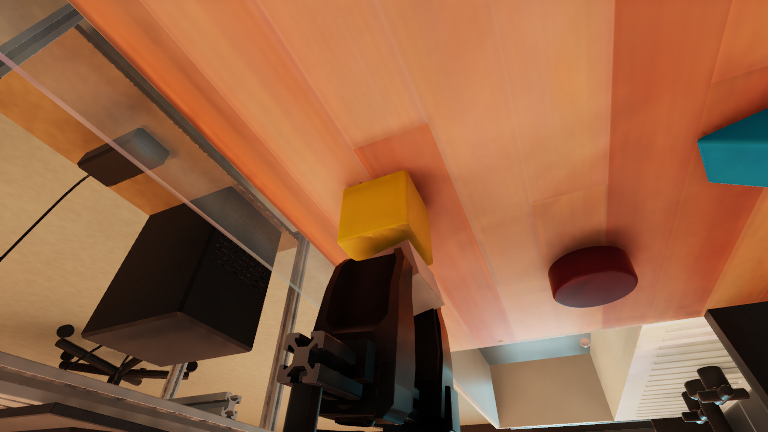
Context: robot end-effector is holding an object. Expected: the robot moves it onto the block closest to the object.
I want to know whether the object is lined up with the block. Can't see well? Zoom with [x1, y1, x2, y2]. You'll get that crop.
[290, 170, 470, 350]
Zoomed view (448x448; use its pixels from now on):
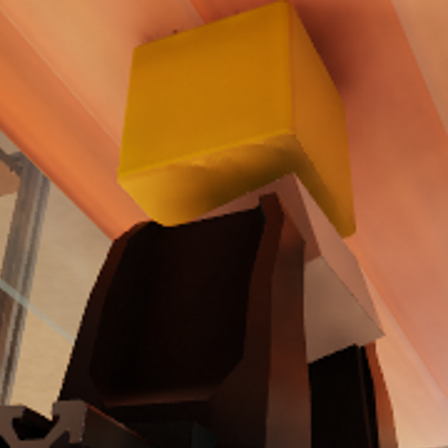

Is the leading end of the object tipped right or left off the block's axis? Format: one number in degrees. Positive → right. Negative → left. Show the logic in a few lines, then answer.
Leading end at (243, 256)
10 mm back along its center line: (258, 312)
If it were straight, that would be at (243, 314)
The difference has a component of 15.6 px right
At about 6.76 px/mm, that's 15.6 / 6.76 = 2.3 mm
Its rear end leans asin(2.3 / 10) = 13° that way, so its leading end points left
=> -13

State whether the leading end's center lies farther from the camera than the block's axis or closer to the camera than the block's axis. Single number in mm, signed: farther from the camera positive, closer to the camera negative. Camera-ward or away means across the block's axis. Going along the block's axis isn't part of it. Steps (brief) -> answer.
Leading end at (243, 256), block at (240, 210)
Gap along the axis ≈ 6.6 mm
Pushed straight on, it lands at (243, 221)
Its miss has a component of 10.4 px farther from the camera
Scale that way ≈ 3.55 px/mm
Offset = 10.4 / 3.55 = 2.9 mm
=> +2.9
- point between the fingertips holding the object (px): (263, 258)
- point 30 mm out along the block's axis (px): (238, 394)
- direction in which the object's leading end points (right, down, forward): [-0.22, -0.72, 0.66]
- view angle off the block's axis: 56°
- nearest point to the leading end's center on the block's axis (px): (239, 246)
